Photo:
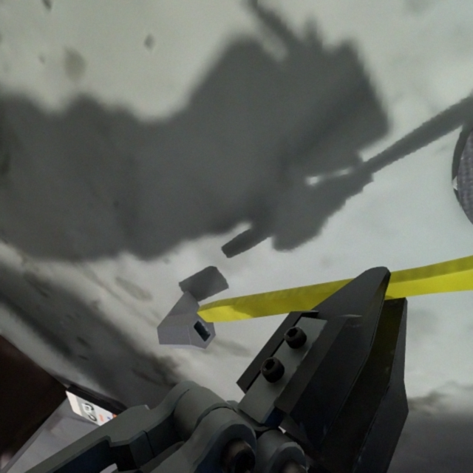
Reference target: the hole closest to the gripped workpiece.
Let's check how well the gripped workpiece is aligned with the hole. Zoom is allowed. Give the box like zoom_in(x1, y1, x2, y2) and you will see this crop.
zoom_in(120, 250, 250, 380)
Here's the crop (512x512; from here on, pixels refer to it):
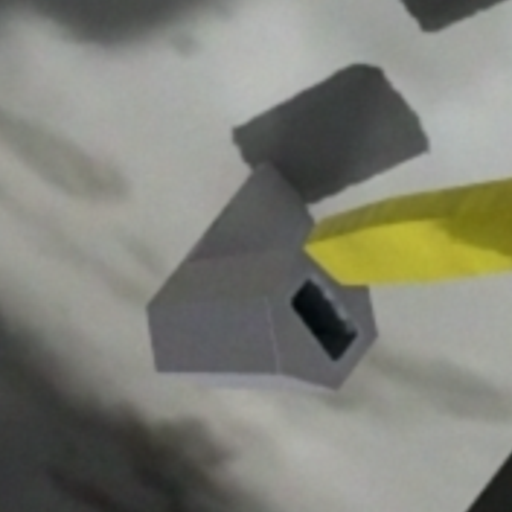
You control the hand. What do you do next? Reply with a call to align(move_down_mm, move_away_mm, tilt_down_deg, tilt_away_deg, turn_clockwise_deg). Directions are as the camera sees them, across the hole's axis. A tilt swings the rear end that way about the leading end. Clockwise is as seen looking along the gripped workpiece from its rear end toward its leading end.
align(10.2, 10.8, 1, 1, 9)
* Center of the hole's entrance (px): [324, 317]
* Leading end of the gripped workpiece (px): [328, 252]
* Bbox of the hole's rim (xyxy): [288, 271, 359, 364]
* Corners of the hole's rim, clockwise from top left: [314, 271], [359, 332], [335, 364], [288, 302]
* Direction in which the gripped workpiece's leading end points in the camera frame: [-0.67, 0.28, 0.69]
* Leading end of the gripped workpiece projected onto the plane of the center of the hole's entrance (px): [269, 259]
